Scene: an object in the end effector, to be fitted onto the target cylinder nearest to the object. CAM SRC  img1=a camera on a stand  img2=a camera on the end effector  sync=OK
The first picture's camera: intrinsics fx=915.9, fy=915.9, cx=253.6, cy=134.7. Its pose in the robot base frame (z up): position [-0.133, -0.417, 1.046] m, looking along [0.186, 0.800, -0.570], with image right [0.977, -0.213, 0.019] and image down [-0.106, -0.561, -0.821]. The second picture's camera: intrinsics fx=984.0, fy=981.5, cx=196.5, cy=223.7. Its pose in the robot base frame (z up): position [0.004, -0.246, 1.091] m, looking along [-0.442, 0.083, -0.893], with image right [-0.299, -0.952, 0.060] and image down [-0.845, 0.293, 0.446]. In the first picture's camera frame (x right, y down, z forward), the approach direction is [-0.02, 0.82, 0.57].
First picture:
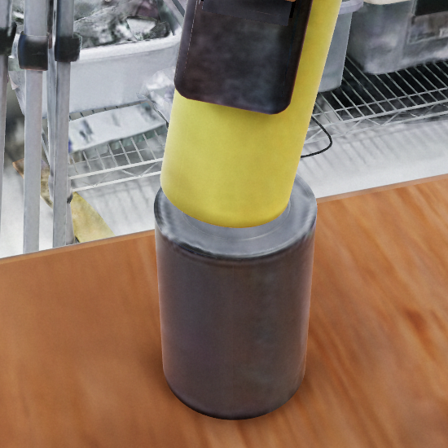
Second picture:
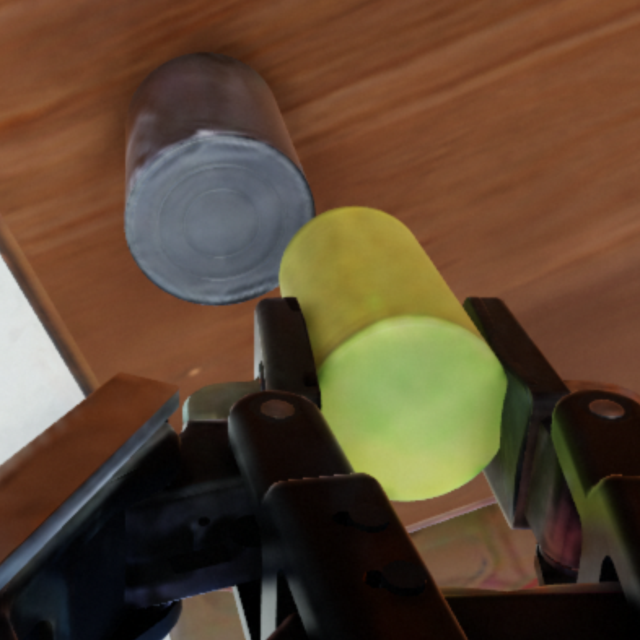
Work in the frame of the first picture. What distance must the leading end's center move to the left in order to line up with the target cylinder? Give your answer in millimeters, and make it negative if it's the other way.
-2.7

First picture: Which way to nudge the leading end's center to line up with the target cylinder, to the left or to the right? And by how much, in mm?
2.7 mm right

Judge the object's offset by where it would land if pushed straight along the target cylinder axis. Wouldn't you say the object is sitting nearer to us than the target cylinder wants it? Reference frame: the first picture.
Yes

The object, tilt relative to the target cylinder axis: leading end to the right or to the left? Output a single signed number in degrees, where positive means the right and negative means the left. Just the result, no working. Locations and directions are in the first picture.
-10

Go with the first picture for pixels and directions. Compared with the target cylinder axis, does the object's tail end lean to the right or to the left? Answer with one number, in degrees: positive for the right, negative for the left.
10

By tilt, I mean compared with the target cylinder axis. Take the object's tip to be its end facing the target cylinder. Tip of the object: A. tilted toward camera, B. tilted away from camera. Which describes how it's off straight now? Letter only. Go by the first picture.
A

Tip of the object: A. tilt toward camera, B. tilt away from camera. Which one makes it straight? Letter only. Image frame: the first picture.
B

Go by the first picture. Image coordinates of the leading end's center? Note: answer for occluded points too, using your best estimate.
[224, 188]

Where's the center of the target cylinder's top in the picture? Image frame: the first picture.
[235, 202]

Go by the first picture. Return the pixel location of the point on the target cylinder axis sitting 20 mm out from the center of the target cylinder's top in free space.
[236, 140]

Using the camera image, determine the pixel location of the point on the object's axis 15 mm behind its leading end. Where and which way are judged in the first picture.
[236, 133]

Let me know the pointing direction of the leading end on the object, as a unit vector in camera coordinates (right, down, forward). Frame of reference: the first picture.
[-0.19, 0.83, 0.52]

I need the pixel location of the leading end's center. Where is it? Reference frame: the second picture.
[351, 274]

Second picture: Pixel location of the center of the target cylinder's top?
[220, 224]

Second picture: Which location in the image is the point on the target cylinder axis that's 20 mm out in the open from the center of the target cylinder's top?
[228, 267]

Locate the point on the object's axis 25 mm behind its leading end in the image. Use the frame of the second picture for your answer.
[371, 321]

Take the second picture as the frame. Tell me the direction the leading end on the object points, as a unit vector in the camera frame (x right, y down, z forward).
[0.01, -0.29, 0.96]

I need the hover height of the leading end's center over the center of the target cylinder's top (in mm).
24.1

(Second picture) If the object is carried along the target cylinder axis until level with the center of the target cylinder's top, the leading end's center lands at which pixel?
[330, 222]

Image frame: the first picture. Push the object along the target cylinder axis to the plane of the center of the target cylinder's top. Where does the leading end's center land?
[224, 267]
